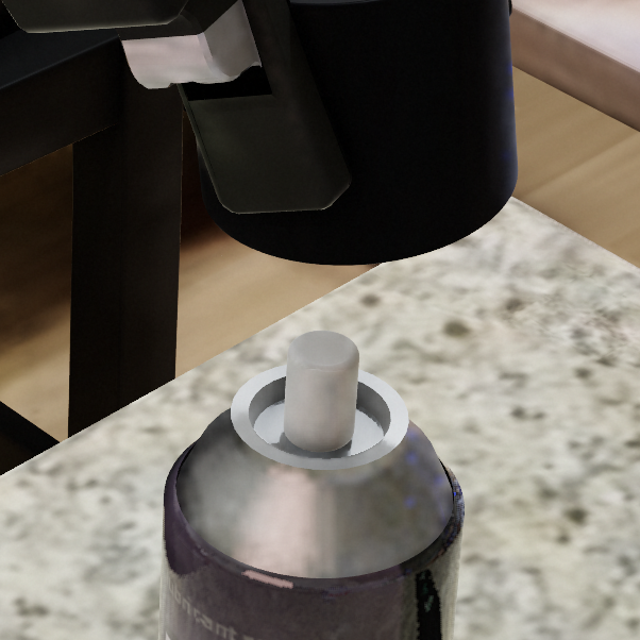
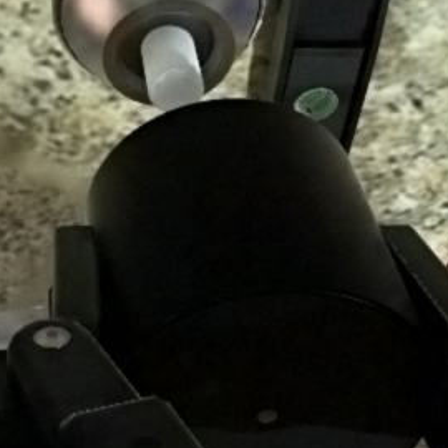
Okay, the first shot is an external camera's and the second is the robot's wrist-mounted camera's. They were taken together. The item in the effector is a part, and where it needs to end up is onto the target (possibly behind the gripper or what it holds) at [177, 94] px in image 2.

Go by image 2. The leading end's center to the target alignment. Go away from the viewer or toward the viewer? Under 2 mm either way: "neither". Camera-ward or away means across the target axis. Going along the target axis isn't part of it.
Toward

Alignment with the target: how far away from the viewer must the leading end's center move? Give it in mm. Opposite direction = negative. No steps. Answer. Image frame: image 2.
-3

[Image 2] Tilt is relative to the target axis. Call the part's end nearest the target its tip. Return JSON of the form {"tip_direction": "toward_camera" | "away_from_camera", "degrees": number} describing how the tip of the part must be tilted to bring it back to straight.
{"tip_direction": "toward_camera", "degrees": 7}

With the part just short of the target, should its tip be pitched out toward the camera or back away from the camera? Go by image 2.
Out toward the camera
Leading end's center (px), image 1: (359, 179)
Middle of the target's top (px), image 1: (323, 347)
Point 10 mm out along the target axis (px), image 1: (327, 299)
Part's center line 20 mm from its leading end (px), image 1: (350, 72)
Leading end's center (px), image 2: (221, 211)
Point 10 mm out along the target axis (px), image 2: (183, 125)
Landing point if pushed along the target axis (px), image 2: (196, 102)
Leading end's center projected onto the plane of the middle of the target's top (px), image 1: (348, 339)

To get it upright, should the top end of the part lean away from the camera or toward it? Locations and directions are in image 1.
toward
